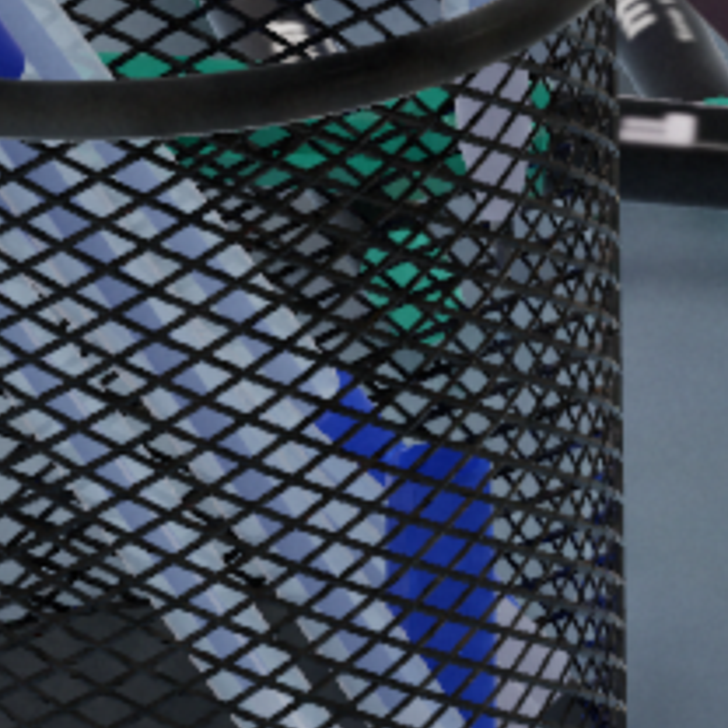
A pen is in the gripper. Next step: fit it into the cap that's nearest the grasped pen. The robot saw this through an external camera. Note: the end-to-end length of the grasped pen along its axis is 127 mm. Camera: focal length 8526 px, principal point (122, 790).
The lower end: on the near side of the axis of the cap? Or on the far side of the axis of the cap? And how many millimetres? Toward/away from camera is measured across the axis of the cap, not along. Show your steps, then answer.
Lower end at (505, 276), cap at (438, 461)
Gap along the axis ≈ 16.3 mm
Pushed straight in, it lands at (510, 440)
Its miss has a component of 18.6 px to the far side
Scale that way ≈ 4.78 px/mm
Offset = 18.6 / 4.78 = 3.9 mm
Answer: 3.9 mm to the far side
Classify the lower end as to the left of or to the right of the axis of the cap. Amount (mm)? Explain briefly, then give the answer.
Lower end at (505, 276), cap at (438, 461)
Gap along the axis ≈ 16.3 mm
Pushed straight in, it lands at (510, 440)
Its miss has a component of 72.5 px right
Scale that way ≈ 11.05 px/mm
Offset = 72.5 / 11.05 = 6.6 mm
Answer: 6.6 mm right
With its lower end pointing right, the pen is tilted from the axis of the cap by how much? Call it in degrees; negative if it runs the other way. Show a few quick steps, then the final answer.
Lower end at (505, 276)
20 mm back along its center line: (490, 68)
If it were straight, that would be at (499, 71)
The difference has a component of 9.4 px left
At about 11.27 px/mm, that's 9.4 / 11.27 = 0.8 mm
Its tail end leans asin(0.8 / 20) = 2° that way, so its lower end points right
Answer: 2
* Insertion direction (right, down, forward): [0.05, 0.88, 0.47]
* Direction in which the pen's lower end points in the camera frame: [0.09, 0.90, 0.43]
